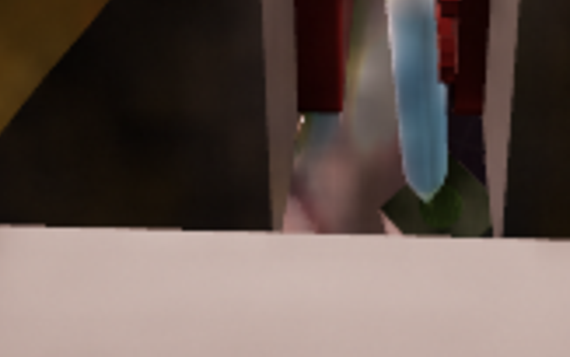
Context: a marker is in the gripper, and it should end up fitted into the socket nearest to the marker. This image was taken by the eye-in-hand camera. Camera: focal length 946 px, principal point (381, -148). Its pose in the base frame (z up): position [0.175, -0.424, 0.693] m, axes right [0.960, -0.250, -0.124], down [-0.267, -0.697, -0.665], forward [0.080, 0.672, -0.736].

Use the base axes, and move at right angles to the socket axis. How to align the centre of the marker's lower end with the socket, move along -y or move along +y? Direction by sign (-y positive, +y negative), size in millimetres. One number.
+0.3
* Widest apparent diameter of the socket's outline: 45 px
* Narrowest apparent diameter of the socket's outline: 44 px
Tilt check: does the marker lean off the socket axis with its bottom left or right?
Left
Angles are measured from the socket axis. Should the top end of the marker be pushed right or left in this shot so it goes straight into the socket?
Left.
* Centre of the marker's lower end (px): (426, 198)
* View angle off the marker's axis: 21°
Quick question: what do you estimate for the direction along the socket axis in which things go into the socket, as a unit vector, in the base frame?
[0.00, 0.00, -1.00]
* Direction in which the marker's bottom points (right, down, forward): [0.06, 0.66, 0.75]
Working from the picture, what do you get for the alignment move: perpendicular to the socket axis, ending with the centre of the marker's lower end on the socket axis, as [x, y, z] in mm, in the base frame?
[2.6, -0.3, 0.0]
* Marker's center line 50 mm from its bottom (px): (420, 86)
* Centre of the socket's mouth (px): (440, 205)
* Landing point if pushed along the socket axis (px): (428, 207)
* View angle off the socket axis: 22°
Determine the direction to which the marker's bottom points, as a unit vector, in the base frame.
[-0.06, 0.03, -1.00]
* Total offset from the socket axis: 2.6 mm
